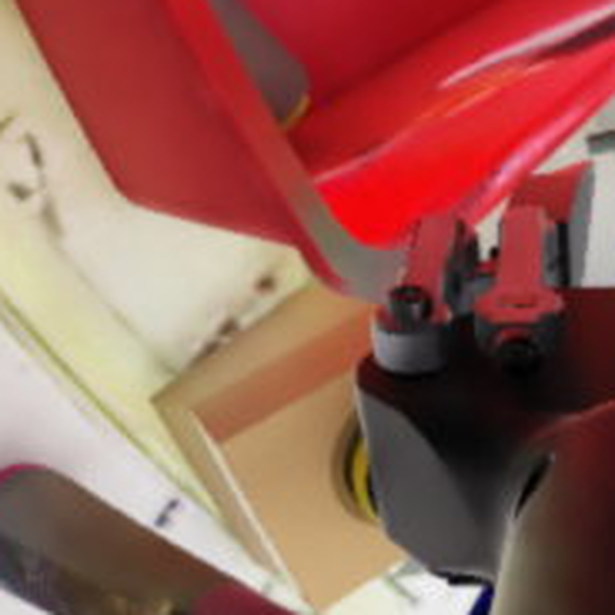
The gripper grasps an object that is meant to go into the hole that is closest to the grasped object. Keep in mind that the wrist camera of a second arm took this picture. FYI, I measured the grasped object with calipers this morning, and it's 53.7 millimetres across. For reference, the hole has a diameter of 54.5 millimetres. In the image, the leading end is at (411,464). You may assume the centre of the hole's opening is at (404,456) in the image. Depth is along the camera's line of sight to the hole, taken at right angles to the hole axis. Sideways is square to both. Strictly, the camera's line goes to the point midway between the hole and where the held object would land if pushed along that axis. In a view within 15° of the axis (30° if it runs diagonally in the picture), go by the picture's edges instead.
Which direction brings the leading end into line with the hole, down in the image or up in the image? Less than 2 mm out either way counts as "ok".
ok

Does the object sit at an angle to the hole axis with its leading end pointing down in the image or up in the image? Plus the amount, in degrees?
Down, 7°

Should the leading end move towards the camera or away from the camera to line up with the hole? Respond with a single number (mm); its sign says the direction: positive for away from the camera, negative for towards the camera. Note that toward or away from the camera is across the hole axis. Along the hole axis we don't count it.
0.2

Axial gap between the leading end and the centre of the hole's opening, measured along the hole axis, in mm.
7.0 mm

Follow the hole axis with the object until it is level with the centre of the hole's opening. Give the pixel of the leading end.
(403,457)
